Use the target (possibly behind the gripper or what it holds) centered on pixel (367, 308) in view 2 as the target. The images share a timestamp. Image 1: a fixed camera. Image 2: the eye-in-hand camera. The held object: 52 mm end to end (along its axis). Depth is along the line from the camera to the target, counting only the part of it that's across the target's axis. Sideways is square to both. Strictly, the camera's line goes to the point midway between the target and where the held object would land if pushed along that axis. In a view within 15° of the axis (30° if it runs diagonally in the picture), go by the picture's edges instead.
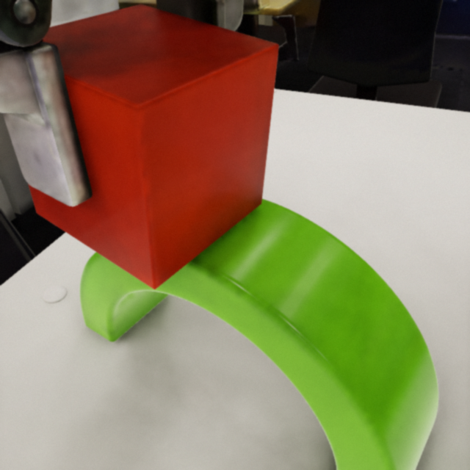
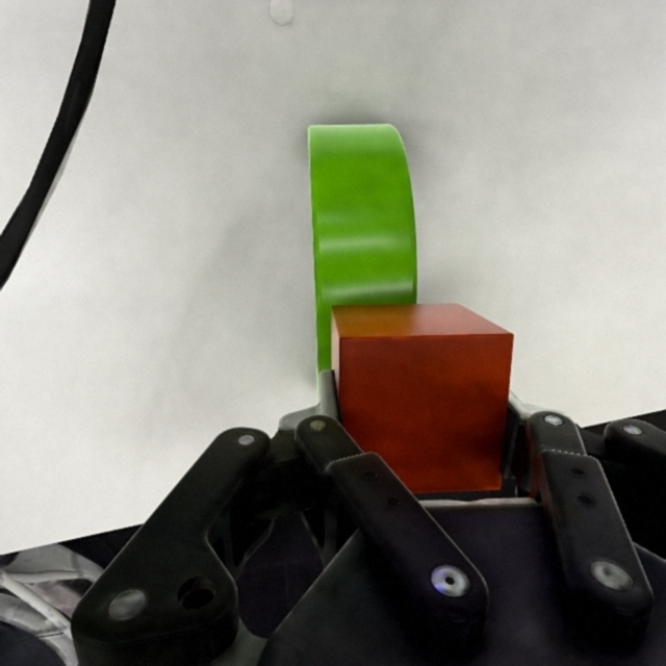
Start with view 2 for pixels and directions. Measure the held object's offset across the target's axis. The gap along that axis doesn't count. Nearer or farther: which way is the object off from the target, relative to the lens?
Farther

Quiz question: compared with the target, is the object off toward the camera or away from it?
Away from it

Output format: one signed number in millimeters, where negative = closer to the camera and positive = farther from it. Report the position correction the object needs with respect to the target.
-25.3

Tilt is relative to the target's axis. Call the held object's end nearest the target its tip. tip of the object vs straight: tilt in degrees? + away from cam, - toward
+6°

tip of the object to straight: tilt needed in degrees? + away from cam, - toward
-6°

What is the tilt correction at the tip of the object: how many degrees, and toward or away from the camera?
6° toward the camera

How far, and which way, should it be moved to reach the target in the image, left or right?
0.7 mm left

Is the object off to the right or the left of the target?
It's off to the right.
